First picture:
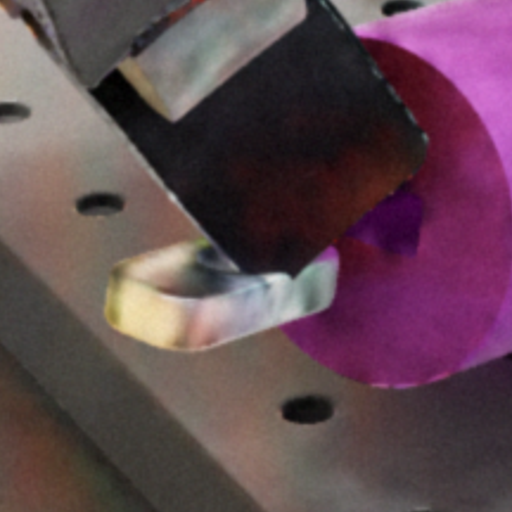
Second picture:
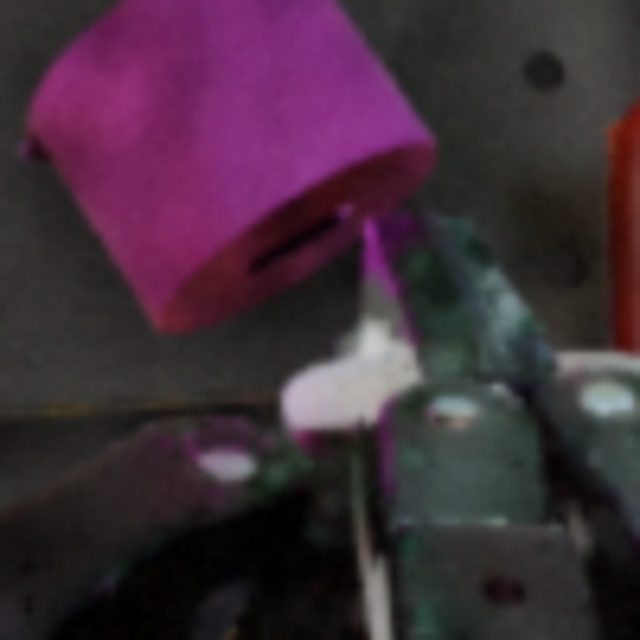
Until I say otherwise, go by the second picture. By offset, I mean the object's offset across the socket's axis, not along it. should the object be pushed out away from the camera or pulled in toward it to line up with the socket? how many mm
pulled in toward the camera, 3 mm
